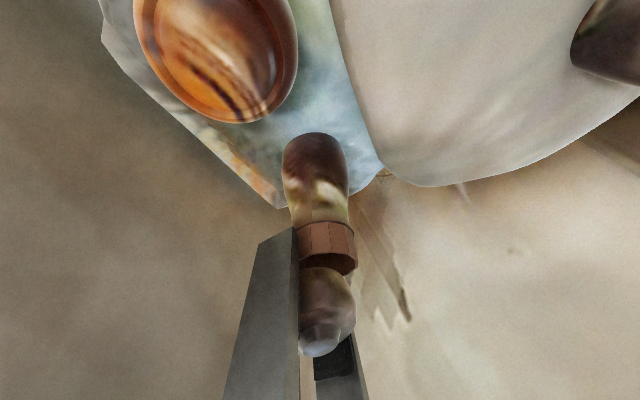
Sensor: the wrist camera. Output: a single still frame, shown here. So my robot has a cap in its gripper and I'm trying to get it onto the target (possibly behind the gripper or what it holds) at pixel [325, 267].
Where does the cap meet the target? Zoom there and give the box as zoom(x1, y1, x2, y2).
zoom(240, 200, 400, 360)
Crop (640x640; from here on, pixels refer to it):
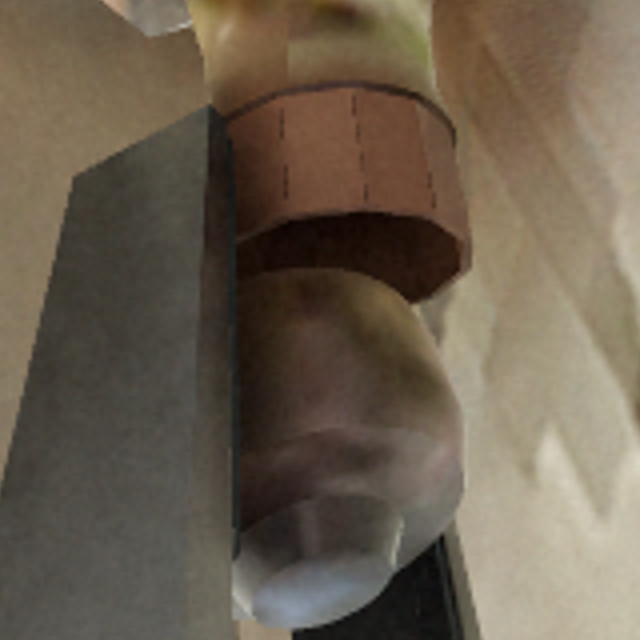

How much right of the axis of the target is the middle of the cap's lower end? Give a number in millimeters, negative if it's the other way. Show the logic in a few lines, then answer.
Leading end at (274, 376), target at (340, 271)
Gap along the axis ≈ 10.7 mm
Pushed straight on, it lands at (271, 297)
Its miss has a component of 70.9 px left
Scale that way ≈ 7.27 px/mm
Offset = 70.9 / 7.27 = 9.8 mm
So: -9.8

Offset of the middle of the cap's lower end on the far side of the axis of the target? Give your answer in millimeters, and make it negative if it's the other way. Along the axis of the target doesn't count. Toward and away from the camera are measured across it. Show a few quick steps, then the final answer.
Leading end at (274, 376), target at (340, 271)
Gap along the axis ≈ 10.7 mm
Pushed straight on, it lands at (271, 297)
Its miss has a component of 20.2 px away from the camera
Scale that way ≈ 3.01 px/mm
Offset = 20.2 / 3.01 = 6.7 mm
So: 6.7

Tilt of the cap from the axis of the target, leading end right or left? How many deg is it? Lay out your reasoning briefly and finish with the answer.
Leading end at (274, 376)
20 mm back along its center line: (309, 531)
If it were straight, that would be at (283, 554)
The difference has a component of 28.3 px right
At about 8.75 px/mm, that's 28.3 / 8.75 = 3.2 mm
Its back end leans asin(3.2 / 20) = 9° that way, so its leading end points left
So: Left, 9°

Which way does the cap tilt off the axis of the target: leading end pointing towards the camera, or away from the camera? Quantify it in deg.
Away, 16°

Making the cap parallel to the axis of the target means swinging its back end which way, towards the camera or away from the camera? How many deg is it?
Away, 16°

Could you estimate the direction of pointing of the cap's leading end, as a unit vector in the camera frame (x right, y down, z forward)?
[-0.24, -0.51, 0.83]

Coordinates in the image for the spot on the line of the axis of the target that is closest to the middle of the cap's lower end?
(348, 351)
